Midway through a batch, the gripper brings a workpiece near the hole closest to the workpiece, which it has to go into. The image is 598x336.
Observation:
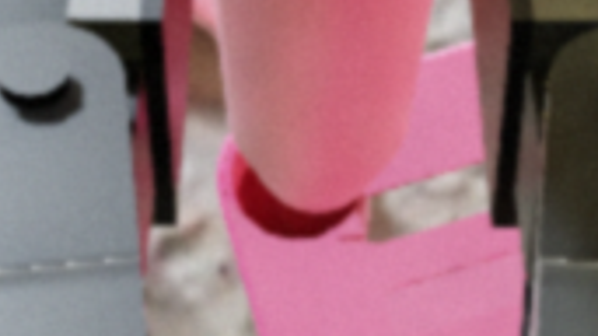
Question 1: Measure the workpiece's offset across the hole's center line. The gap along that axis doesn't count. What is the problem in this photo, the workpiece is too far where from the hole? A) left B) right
B
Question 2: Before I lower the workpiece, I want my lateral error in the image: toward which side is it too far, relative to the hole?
The right.
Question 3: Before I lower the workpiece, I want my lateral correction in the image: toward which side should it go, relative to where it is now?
The left.
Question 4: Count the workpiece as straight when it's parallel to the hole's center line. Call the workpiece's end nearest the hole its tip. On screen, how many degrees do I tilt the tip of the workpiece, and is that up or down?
2°, up
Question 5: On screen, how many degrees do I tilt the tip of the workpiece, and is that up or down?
2°, up
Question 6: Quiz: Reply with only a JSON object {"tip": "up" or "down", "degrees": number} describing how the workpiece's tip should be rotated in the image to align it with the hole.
{"tip": "up", "degrees": 2}
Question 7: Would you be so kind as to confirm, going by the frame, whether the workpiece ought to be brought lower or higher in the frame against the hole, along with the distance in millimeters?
Higher, 3 mm
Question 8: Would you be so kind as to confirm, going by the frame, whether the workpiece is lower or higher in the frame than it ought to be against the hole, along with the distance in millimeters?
Lower, 3 mm
